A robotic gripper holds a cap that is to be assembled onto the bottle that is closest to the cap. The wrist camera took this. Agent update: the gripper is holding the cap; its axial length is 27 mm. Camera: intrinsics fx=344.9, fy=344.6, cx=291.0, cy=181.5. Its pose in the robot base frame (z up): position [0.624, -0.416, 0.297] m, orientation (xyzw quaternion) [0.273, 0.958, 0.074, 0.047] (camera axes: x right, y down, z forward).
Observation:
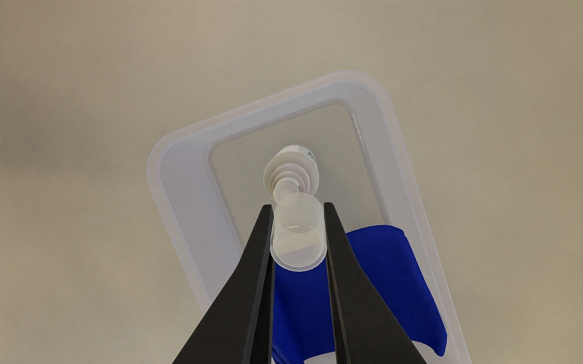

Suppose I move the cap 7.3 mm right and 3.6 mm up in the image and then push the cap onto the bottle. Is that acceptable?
Not yet. That move goes the wrong way. Swing the cap's rear end 14 deg up in the image, pivoting on its leading end. Move the cap 7.3 mm left and 3.6 mm up in the image. Then push it straight on.
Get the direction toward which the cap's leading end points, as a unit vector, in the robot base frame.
[-0.11, -0.21, -0.97]
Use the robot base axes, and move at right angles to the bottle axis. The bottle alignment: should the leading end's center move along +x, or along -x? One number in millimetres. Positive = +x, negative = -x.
+4.2
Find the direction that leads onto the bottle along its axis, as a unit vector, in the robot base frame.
[0.00, 0.00, -1.00]
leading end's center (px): [299, 214]
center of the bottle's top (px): [286, 194]
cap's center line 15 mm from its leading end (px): [298, 232]
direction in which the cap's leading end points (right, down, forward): [0.03, -0.40, 0.92]
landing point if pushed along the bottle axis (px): [300, 201]
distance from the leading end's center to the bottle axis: 8.1 mm
